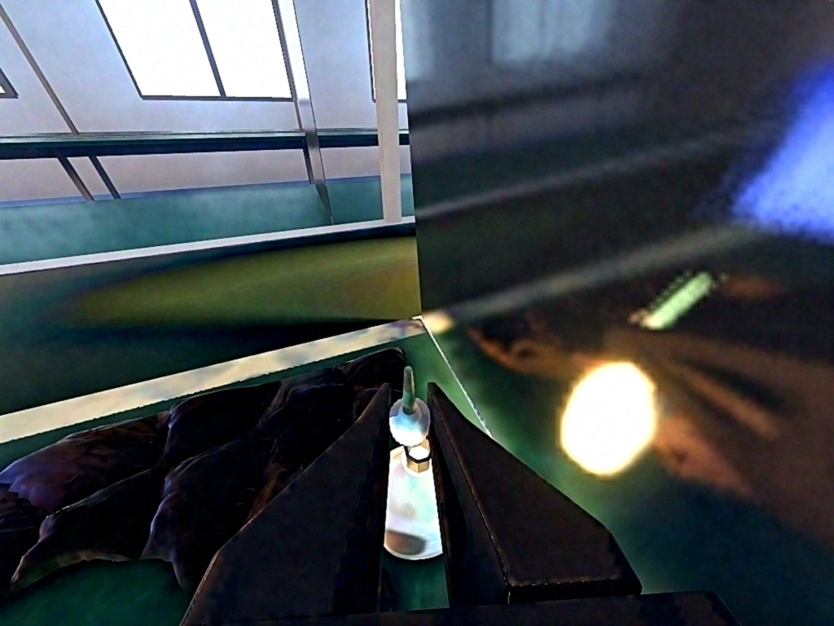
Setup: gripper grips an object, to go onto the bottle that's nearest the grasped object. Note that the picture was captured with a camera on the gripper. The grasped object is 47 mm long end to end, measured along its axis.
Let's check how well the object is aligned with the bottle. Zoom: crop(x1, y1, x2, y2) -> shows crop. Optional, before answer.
crop(340, 340, 500, 500)
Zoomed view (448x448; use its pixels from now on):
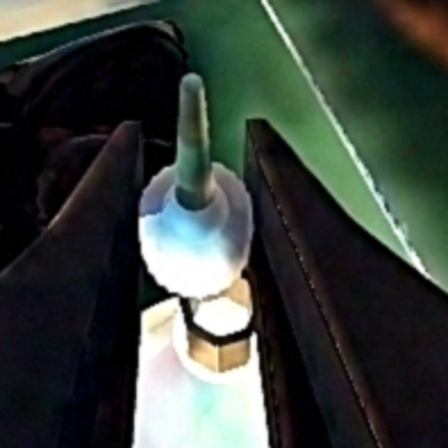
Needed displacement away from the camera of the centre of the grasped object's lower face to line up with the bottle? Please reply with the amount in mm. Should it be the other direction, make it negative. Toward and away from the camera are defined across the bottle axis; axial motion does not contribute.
-7.3
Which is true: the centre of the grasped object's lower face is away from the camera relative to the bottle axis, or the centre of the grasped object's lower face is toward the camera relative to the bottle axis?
Away
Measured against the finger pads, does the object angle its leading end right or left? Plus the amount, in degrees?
Right, 1 degree
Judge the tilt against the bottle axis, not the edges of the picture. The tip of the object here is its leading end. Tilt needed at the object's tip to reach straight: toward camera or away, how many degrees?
Toward, 14°
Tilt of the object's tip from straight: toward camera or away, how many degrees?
Away, 14°
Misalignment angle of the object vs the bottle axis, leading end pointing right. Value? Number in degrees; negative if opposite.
0
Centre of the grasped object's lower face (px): (196, 238)
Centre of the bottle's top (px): (222, 301)
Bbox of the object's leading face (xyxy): [140, 183, 252, 299]
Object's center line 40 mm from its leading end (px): (191, 113)
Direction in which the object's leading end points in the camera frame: [-0.01, 0.64, 0.77]
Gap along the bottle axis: 4.0 mm
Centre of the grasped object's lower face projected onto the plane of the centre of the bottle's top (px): (196, 253)
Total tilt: 14 degrees
